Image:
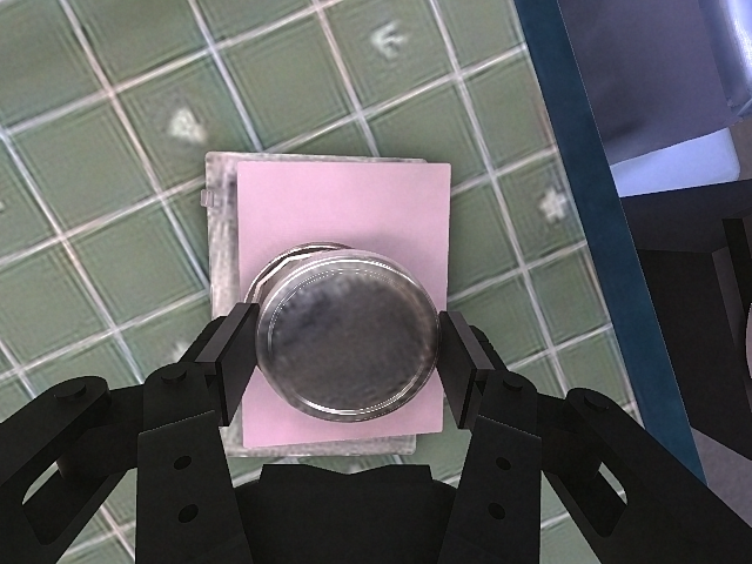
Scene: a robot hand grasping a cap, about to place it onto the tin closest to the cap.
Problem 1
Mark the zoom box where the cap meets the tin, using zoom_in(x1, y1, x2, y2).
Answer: zoom_in(130, 110, 540, 520)
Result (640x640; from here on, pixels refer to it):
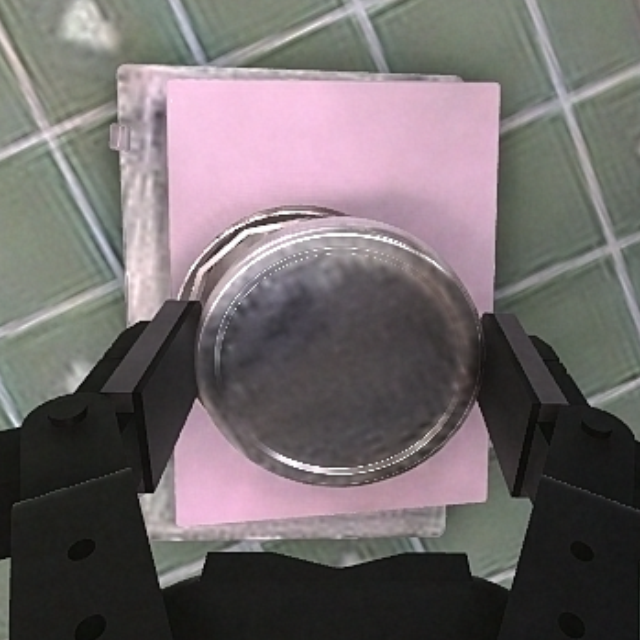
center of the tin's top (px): [299, 335]
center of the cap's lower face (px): [342, 351]
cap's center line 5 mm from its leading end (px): [342, 360]
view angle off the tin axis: 16.1°
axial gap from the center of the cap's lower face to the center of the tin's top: 8.5 mm
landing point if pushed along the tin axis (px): [342, 341]
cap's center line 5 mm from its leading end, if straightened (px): [342, 357]

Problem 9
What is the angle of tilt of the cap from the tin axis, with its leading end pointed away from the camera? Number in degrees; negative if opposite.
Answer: -9.2

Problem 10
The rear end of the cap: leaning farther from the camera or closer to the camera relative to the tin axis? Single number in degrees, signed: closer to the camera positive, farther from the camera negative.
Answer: -9.2

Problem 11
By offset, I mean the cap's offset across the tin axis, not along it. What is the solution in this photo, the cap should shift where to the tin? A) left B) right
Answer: A

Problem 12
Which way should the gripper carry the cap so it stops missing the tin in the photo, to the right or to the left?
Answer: It should carry it to the left.
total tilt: 9.3°
